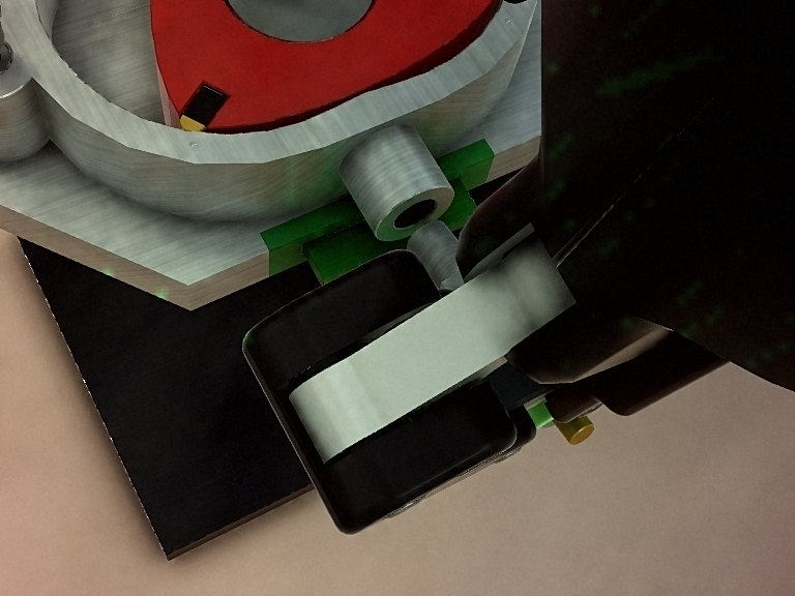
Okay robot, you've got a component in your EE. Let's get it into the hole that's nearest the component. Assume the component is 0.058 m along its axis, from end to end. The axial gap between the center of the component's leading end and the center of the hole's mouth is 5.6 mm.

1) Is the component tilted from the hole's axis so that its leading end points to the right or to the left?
Left

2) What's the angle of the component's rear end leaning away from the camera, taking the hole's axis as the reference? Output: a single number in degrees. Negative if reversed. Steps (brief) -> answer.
If it were straight, the component would be seen about 70° from end-on
It's seen about 59° from end-on
Its rear end leans 70 - 59 = 11° nearer to the camera, so its leading end points further from the camera
Answer: -11

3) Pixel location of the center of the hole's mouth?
(415, 214)

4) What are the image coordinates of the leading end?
(425, 236)

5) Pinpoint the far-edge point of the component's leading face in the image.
(431, 245)

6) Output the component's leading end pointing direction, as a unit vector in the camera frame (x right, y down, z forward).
[-0.52, -0.70, 0.49]

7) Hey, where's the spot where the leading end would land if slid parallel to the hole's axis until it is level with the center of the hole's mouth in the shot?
(413, 215)
